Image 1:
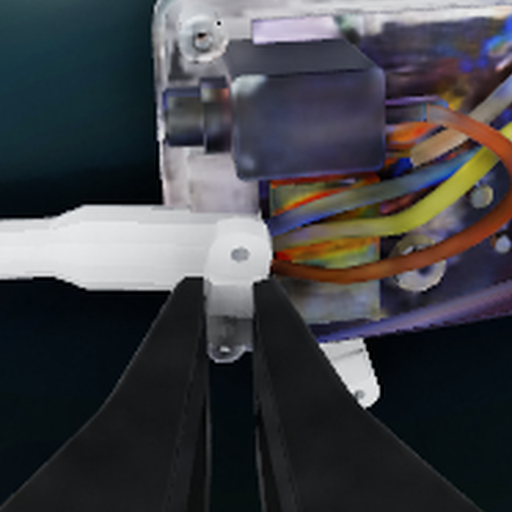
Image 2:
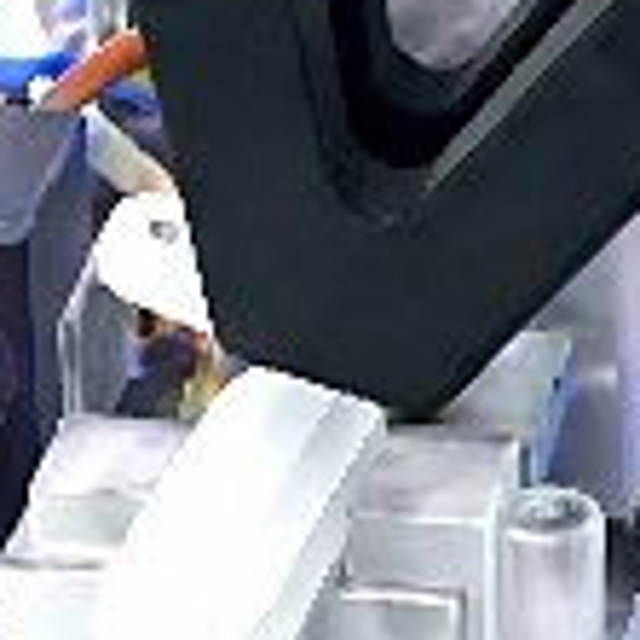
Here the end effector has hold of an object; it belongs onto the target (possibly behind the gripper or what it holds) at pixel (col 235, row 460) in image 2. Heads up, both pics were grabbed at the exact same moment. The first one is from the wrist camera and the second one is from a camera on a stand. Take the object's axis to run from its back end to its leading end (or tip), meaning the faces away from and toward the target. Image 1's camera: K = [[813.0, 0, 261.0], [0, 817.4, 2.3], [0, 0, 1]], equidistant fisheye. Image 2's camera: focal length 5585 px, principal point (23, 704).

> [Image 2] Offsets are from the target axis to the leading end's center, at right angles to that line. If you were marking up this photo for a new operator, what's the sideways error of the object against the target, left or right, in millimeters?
Right, 2 mm
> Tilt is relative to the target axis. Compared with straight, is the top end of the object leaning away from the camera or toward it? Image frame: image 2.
Toward
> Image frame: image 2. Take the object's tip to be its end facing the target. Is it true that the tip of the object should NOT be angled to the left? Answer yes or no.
yes
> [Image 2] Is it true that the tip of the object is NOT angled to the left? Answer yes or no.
no
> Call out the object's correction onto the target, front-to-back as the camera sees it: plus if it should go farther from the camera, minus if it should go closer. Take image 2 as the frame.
-9 mm
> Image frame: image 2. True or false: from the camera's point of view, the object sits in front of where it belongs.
False
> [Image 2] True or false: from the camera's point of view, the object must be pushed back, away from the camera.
False
